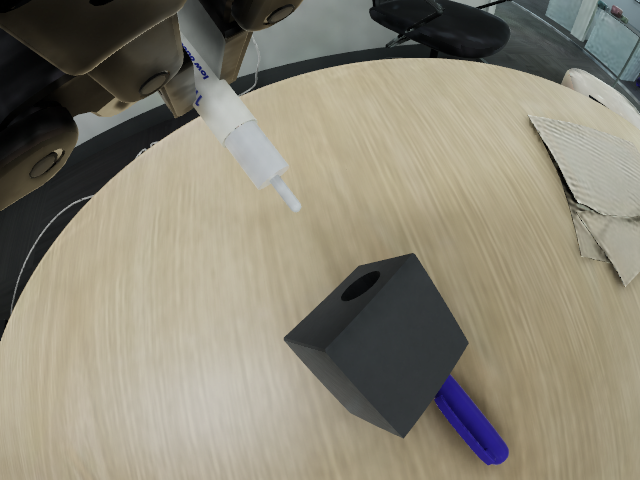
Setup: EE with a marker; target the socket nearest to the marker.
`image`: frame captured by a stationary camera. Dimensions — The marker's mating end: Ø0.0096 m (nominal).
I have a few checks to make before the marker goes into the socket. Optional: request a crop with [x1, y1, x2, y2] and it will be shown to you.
[210, 60, 530, 380]
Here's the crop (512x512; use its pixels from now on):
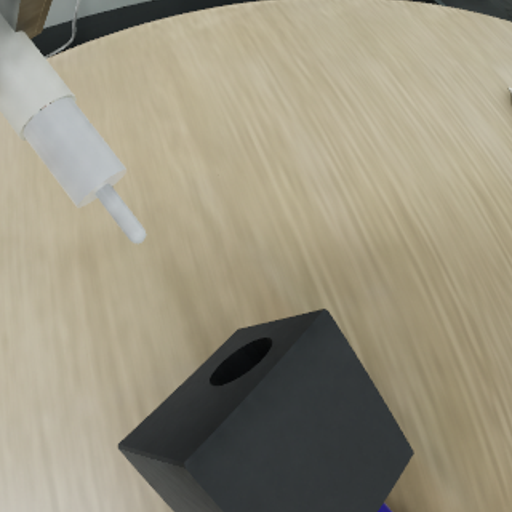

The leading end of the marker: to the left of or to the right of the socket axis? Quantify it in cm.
0.14 cm left

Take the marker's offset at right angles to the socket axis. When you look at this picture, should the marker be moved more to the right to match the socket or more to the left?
right

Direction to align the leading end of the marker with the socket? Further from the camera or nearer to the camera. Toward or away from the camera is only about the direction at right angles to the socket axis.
further

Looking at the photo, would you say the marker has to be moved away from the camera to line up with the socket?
Yes

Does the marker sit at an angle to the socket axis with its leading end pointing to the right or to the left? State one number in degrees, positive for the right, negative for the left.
0.8
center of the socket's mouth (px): x=240, y=361
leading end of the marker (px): x=142, y=241
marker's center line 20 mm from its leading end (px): x=66, y=141
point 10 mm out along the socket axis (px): x=206, y=314
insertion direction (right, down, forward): [0.59, 0.80, 0.12]
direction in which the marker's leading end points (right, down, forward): [0.60, 0.79, 0.10]
